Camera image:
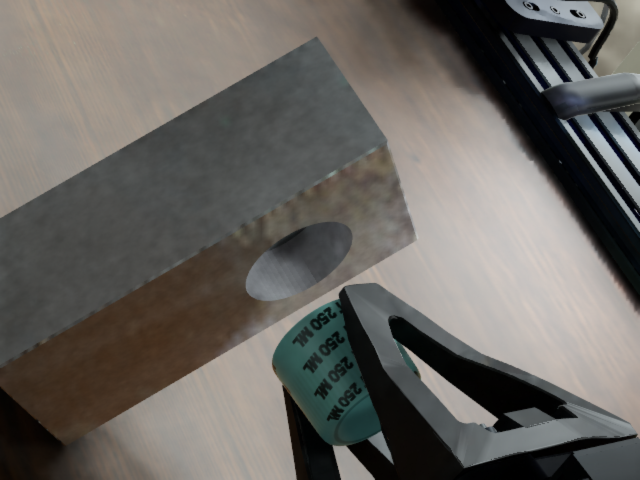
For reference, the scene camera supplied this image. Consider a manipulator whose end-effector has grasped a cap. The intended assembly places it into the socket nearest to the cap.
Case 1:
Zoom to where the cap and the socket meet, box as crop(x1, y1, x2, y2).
crop(180, 170, 480, 470)
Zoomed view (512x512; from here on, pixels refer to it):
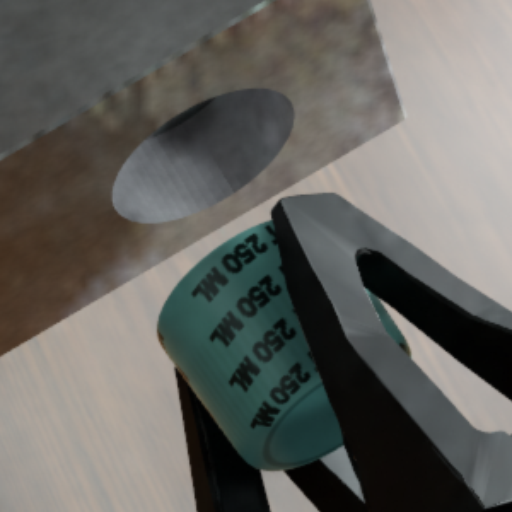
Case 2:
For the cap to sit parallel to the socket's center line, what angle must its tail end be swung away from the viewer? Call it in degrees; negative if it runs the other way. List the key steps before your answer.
If it were straight, the cap would be seen about 65° from end-on
It's seen about 64° from end-on
Its tail end leans 65 - 64 = 1° toward the viewer, so its leading end points away from the viewer
=> +1
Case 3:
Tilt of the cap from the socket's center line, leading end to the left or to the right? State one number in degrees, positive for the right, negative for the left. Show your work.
Leading end at (241, 279)
20 mm back along its center line: (306, 373)
If it were straight, that would be at (300, 377)
The difference has a component of 7.7 px to the right
At about 6.32 px/mm, that's 7.7 / 6.32 = 1.2 mm
Its tail end leans asin(1.2 / 20) = 3° that way, so its leading end points to the left
=> -3
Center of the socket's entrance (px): (204, 157)
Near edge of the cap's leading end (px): (216, 240)
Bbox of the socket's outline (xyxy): [112, 88, 294, 222]
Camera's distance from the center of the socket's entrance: 42.8 cm
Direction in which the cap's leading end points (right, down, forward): [-0.52, -0.71, 0.48]
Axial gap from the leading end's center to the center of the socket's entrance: 22.1 mm
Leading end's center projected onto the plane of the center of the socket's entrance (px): (179, 176)
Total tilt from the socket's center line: 4 degrees
